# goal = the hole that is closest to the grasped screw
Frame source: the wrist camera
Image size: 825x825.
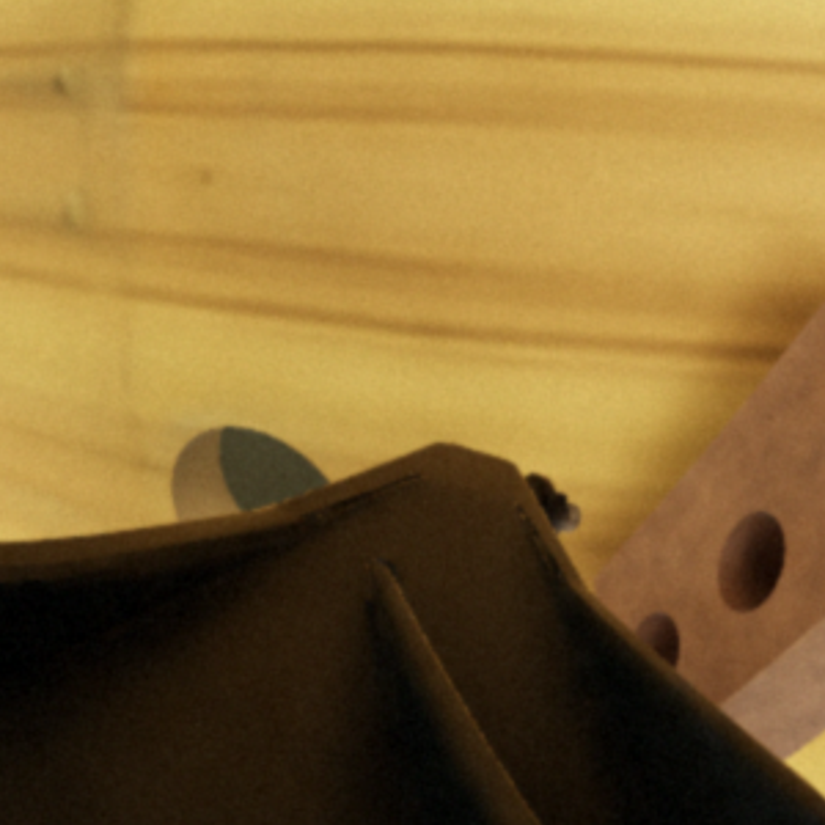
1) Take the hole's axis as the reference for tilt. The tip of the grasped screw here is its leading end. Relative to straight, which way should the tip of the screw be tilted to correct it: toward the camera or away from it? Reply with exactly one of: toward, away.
toward
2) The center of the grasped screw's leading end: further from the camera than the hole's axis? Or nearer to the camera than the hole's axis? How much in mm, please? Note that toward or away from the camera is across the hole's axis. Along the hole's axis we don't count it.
further, 5.4 mm
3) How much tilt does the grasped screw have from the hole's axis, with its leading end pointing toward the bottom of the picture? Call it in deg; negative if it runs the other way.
-4
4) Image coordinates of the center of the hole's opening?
[750, 561]
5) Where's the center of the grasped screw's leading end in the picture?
[574, 518]
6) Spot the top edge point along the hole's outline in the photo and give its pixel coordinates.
[763, 511]
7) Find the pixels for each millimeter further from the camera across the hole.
4.0
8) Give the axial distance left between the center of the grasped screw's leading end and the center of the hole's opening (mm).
27.3 mm
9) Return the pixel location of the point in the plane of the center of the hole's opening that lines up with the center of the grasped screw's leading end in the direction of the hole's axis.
[728, 559]
